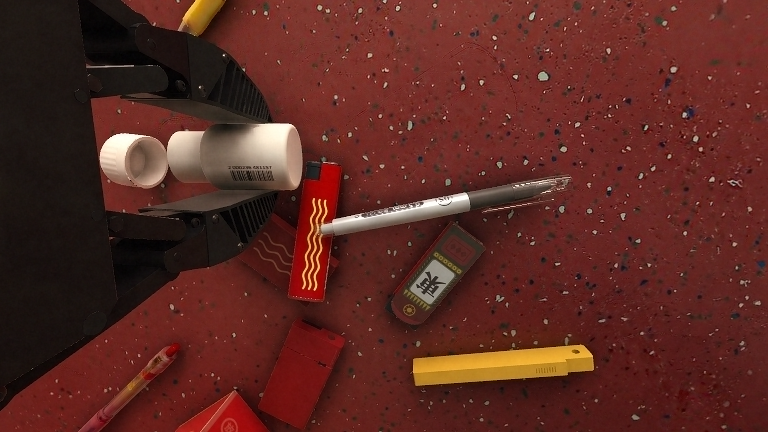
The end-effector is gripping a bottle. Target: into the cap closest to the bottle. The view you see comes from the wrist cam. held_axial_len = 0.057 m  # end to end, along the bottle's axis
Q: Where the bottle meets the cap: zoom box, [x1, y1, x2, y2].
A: [10, 0, 400, 390]
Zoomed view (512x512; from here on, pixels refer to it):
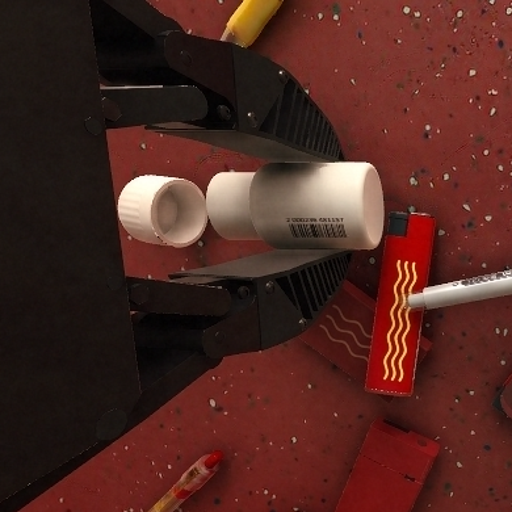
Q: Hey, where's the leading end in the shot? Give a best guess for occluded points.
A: [228, 206]
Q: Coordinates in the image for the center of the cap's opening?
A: [181, 213]
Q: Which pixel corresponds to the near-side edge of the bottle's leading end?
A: [206, 202]
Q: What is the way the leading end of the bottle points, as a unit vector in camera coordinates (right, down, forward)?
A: [-1.00, 0.00, -0.01]
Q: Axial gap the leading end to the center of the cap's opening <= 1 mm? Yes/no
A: no
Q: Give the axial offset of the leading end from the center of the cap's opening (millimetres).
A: 34.7 mm
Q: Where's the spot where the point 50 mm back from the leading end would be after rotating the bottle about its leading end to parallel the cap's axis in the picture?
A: [349, 223]
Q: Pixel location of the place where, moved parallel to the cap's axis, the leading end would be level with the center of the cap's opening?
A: [148, 195]
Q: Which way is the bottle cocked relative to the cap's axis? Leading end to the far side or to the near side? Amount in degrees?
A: near side, 7 degrees
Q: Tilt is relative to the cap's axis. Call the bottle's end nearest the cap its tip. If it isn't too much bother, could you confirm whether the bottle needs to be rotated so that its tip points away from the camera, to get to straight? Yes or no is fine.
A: Yes
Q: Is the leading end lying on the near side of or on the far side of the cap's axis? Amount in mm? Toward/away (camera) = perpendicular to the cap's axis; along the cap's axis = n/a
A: near side, 16.2 mm
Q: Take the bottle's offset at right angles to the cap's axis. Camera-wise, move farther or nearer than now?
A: Farther
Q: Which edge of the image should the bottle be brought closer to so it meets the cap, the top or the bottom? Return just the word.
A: bottom
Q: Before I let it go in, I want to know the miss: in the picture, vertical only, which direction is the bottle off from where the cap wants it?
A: Up
